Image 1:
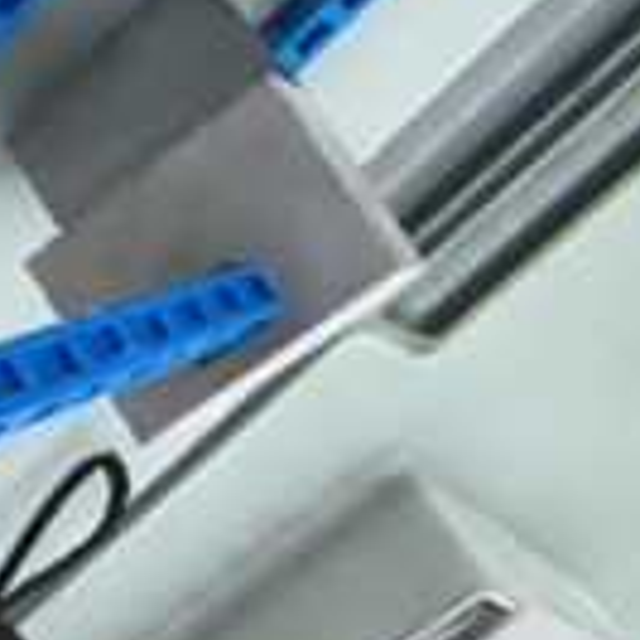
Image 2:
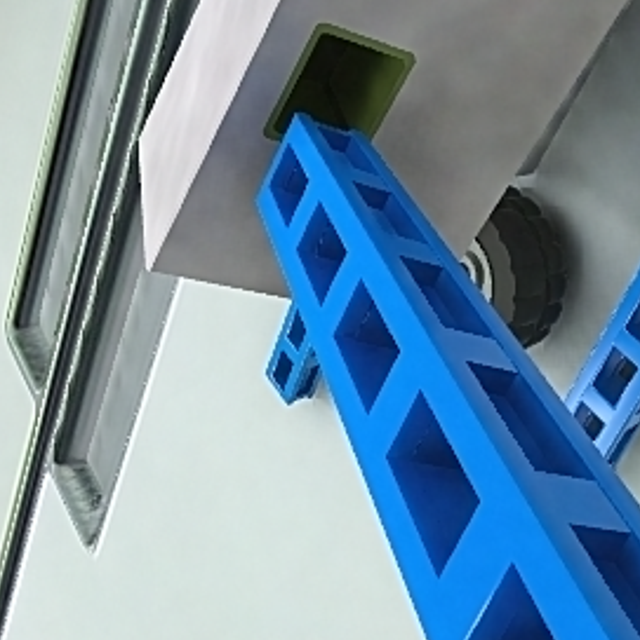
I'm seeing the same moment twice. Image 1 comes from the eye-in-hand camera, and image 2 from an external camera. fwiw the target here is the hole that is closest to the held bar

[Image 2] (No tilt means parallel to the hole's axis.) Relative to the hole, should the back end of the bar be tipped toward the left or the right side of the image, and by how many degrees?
Toward the left side, 5.3 degrees
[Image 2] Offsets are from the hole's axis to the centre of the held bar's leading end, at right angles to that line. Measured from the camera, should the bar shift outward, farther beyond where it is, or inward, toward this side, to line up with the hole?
Inward
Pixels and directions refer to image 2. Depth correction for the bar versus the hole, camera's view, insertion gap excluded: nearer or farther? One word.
nearer
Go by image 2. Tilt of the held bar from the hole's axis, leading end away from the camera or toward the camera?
Away
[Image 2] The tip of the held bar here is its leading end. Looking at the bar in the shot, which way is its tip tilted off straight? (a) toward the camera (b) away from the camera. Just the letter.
b
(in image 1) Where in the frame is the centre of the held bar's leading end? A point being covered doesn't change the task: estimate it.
(244, 300)
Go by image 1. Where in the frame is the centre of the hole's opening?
(214, 314)
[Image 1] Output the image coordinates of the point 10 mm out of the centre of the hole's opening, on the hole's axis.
(195, 316)
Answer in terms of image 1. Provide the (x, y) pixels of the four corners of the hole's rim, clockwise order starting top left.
(165, 309), (228, 264), (264, 319), (200, 364)
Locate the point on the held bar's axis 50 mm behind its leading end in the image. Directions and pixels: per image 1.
(82, 360)
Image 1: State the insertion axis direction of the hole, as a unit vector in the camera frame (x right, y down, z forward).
[0.40, -0.07, 0.92]
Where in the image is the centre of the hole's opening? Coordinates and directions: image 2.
(339, 95)
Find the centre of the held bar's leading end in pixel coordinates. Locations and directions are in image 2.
(310, 167)
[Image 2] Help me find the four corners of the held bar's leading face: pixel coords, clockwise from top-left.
(294, 110), (367, 134), (326, 221), (253, 201)
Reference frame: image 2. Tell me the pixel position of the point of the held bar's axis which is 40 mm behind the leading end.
(482, 477)
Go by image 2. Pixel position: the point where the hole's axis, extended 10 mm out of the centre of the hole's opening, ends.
(365, 152)
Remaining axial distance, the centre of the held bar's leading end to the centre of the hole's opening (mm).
4.8 mm
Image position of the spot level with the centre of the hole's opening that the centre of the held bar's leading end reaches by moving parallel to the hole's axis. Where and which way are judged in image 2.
(301, 140)
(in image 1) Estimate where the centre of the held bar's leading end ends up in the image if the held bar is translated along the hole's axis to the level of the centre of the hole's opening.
(252, 299)
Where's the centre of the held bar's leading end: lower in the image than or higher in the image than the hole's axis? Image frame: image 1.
Higher
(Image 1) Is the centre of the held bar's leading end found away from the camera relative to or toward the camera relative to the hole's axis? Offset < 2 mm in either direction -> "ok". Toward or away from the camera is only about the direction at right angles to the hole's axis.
Toward
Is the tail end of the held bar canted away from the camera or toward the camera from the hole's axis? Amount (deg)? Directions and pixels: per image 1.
Away, 7.4 degrees
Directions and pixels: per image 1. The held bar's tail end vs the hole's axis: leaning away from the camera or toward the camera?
Away
